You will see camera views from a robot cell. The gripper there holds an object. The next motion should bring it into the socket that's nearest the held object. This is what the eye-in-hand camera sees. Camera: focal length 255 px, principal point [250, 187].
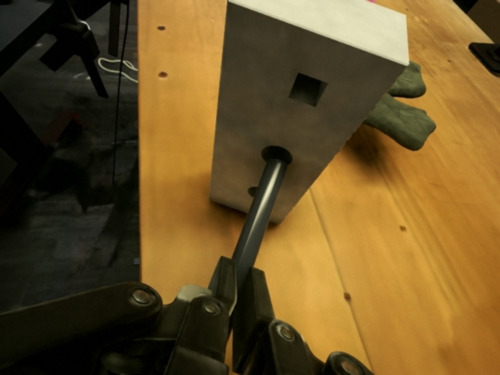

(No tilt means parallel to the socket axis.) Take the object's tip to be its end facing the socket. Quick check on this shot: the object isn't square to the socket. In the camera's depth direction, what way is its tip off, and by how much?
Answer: Toward the camera, 14°

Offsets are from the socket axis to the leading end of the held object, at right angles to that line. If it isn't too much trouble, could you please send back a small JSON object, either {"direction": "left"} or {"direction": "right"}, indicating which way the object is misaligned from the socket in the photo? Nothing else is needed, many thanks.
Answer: {"direction": "right"}

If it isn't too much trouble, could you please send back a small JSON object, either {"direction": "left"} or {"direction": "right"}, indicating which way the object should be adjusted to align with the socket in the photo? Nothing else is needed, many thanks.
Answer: {"direction": "left"}

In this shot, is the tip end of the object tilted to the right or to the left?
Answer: It's tilted to the right.

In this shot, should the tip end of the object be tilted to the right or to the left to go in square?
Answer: It should be tilted to the left.

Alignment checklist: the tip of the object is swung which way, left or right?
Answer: right
